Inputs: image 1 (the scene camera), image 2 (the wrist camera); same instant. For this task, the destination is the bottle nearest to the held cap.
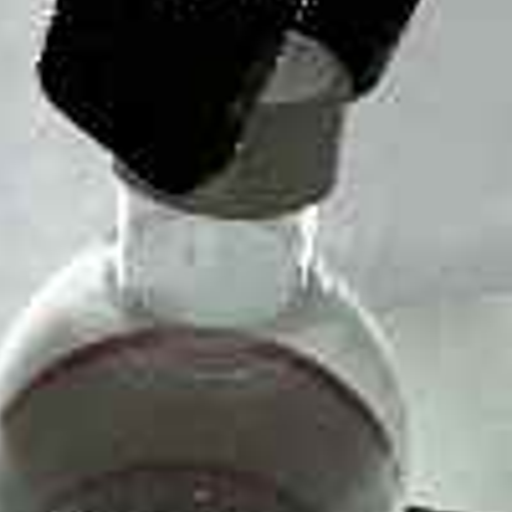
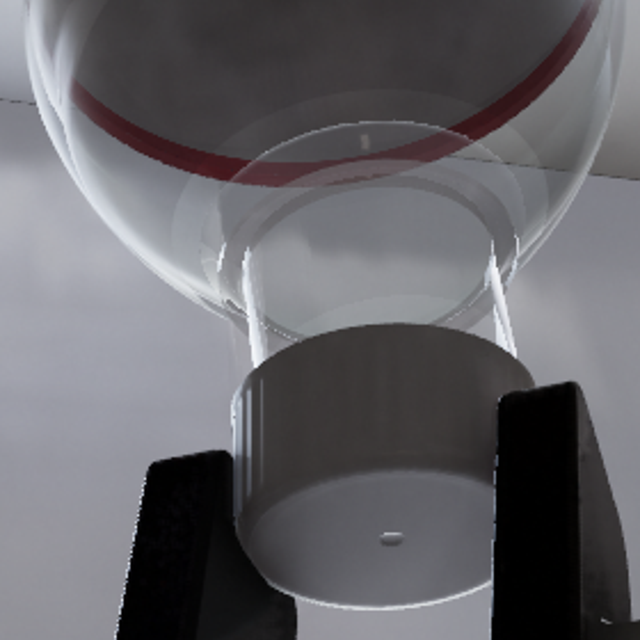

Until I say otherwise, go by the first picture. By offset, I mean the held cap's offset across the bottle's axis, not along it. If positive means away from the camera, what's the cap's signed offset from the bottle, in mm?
+0.9 mm
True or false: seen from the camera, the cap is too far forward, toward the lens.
False
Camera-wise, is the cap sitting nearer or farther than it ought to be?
farther
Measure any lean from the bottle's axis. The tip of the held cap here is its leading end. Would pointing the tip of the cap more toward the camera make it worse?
Yes
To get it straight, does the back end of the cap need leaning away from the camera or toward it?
Toward the camera
